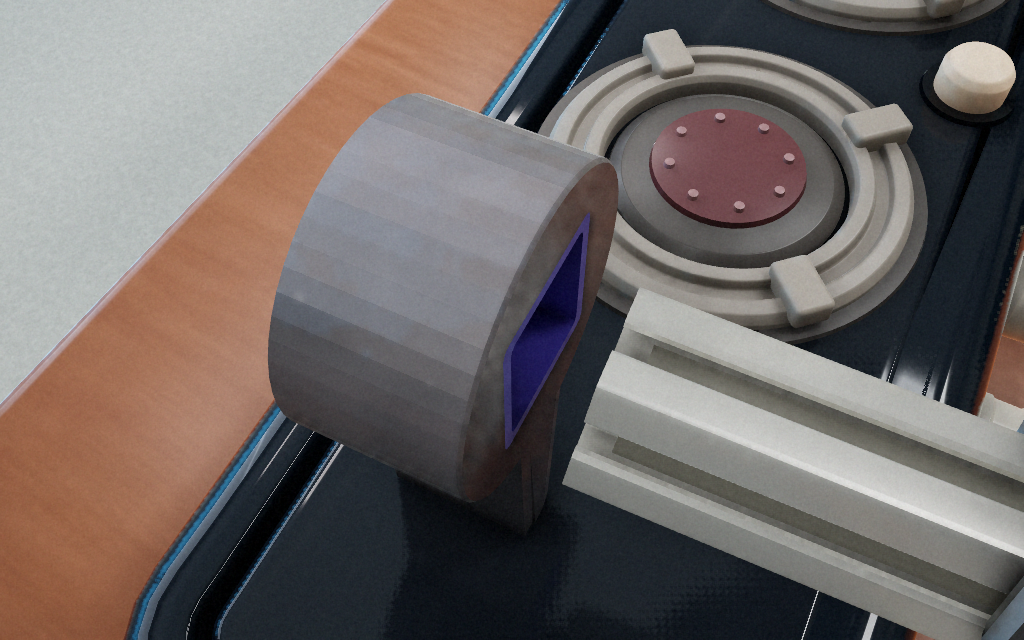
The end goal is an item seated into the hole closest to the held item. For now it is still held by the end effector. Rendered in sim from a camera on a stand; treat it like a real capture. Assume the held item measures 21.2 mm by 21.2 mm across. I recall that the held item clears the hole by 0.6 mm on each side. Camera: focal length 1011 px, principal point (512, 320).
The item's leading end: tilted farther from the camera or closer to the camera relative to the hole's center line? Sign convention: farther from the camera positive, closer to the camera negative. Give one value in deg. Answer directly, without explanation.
-7
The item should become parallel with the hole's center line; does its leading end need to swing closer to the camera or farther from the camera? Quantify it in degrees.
7 degrees farther
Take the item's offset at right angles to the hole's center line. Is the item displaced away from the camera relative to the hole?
No
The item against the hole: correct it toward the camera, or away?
away
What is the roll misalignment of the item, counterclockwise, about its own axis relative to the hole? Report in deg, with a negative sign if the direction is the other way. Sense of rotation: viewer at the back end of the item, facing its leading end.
-14
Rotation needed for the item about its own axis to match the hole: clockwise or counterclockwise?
counterclockwise
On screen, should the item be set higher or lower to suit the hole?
higher
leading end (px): (601, 385)
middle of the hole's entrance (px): (546, 334)
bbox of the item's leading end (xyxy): [560, 283, 641, 487]
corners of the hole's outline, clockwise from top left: (583, 228), (575, 320), (511, 435), (510, 351)
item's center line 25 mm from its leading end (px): (776, 455)
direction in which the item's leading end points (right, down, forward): [-0.92, -0.36, 0.14]
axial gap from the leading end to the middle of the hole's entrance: 0.0102 m
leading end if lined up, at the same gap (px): (613, 361)
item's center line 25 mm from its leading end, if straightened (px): (777, 458)
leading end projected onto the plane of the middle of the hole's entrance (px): (533, 357)
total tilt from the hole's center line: 7 degrees
